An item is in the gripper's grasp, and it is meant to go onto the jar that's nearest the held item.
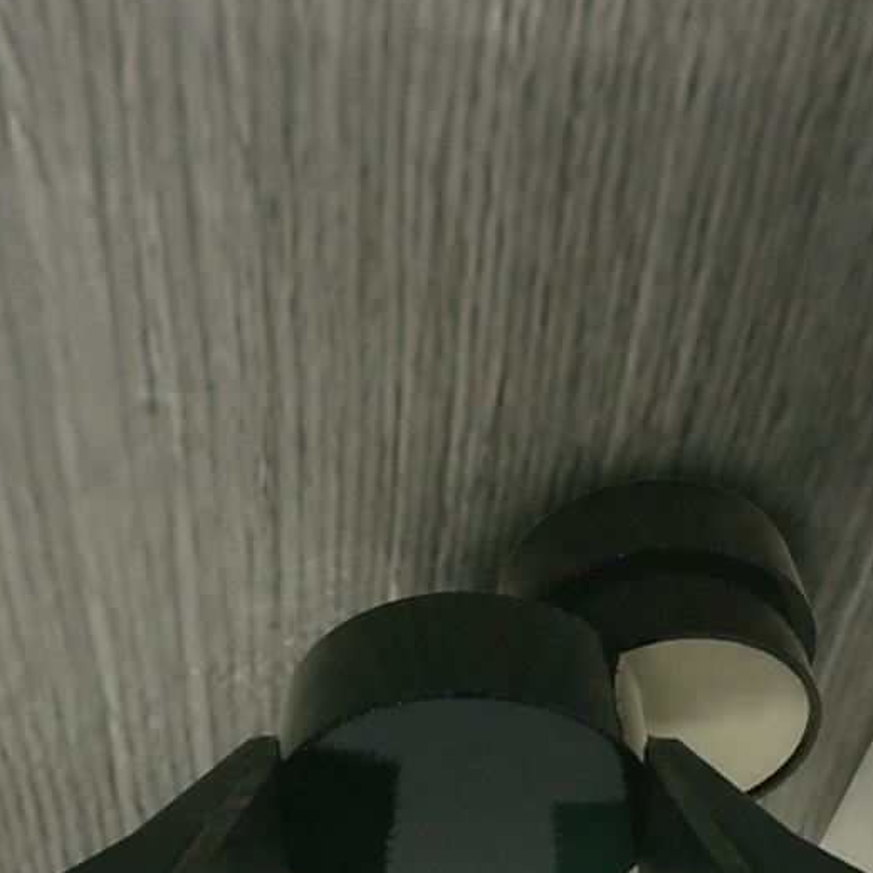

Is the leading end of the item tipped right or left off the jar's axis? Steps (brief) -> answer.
Leading end at x=462, y=721
10 mm back along its center line: x=462, y=786
If it were straight, that would be at x=465, y=786
The difference has a component of 2.4 px left
At about 8.36 px/mm, that's 2.4 / 8.36 = 0.3 mm
Its rear end leans asin(0.3 / 10) = 2° that way, so its leading end points right
=> right
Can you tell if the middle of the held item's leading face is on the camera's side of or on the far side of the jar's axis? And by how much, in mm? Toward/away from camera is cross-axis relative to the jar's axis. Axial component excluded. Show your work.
Leading end at x=462, y=721, jar at x=676, y=737
Gap along the axis ≈ 4.5 mm
Pushed straight on, it lands at x=461, y=694
Its miss has a component of 69.6 px towards the camera
Scale that way ≈ 5.03 px/mm
Offset = 69.6 / 5.03 = 13.8 mm
=> camera's side, 13.8 mm
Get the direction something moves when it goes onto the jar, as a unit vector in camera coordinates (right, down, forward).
[-0.05, -0.59, 0.80]
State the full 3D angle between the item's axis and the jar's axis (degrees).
2°
